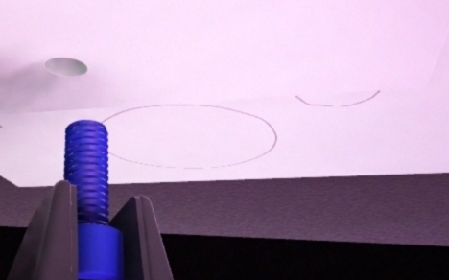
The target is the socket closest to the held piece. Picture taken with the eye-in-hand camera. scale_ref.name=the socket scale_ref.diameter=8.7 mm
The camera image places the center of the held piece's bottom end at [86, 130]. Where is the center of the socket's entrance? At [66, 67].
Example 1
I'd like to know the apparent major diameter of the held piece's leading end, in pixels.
43 px

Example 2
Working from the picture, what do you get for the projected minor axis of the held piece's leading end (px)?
21 px

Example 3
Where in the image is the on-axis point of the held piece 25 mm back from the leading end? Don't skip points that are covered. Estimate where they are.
[84, 267]

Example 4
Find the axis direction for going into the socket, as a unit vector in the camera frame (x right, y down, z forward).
[0.03, -0.89, 0.46]

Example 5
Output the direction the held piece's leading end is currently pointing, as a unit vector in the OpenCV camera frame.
[-0.07, -0.81, 0.59]

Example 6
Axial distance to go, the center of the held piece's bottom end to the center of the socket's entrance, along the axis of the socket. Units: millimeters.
17 mm

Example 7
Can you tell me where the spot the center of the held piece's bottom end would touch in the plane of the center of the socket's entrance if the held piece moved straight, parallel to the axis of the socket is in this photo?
[94, 49]

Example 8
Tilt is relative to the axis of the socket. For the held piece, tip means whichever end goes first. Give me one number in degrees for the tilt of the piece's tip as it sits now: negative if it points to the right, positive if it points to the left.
+4°

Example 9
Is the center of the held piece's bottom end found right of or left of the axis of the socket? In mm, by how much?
right, 5 mm

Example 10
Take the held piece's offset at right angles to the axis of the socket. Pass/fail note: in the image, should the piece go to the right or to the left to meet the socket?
To the left

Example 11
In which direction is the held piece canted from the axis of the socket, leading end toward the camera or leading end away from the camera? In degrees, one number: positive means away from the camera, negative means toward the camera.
9

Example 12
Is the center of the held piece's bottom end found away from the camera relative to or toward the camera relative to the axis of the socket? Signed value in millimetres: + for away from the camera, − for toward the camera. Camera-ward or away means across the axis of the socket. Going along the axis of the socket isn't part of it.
-10

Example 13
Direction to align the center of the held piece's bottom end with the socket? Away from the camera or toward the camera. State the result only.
away
